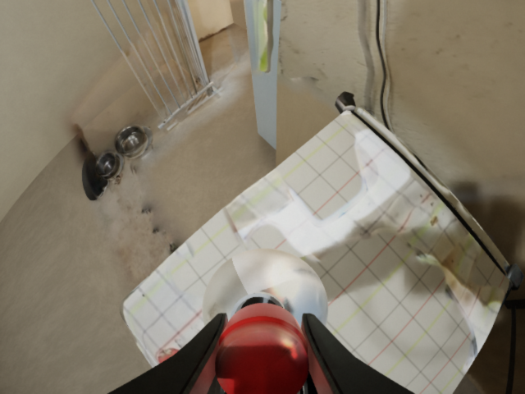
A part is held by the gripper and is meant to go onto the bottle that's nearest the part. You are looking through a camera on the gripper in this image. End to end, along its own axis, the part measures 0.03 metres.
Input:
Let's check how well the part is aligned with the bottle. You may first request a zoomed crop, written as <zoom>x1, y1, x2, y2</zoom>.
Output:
<zoom>200, 274, 320, 394</zoom>
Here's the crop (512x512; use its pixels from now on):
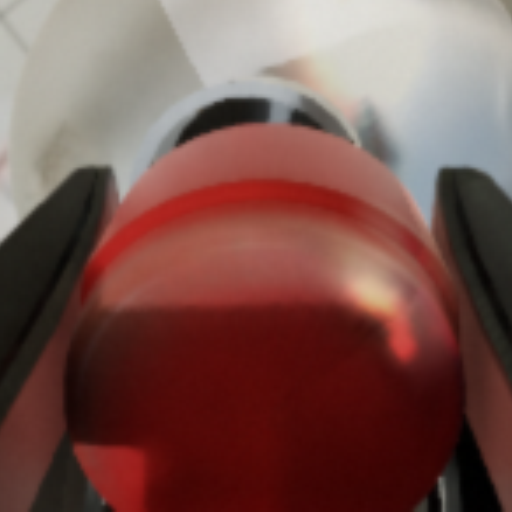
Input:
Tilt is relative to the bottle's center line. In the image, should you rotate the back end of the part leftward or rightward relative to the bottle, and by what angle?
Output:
Leftward, 3°
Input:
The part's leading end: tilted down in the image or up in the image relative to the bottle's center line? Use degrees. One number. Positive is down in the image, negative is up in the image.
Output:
-7
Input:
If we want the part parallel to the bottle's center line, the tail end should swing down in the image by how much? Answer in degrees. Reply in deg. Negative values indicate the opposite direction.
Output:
-7
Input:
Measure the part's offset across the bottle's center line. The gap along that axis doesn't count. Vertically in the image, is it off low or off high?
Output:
Low
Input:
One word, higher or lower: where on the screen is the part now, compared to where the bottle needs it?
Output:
lower
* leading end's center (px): [269, 273]
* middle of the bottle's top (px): [248, 196]
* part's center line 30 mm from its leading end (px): [264, 420]
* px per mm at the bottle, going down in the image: 10.3
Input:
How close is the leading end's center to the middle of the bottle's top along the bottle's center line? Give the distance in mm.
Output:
Unclear from nearly end-on: about 0 to 12 mm. A look from the side would help.
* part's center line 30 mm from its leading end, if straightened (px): [235, 364]
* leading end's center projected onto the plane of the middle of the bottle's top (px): [275, 257]
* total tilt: 8 deg
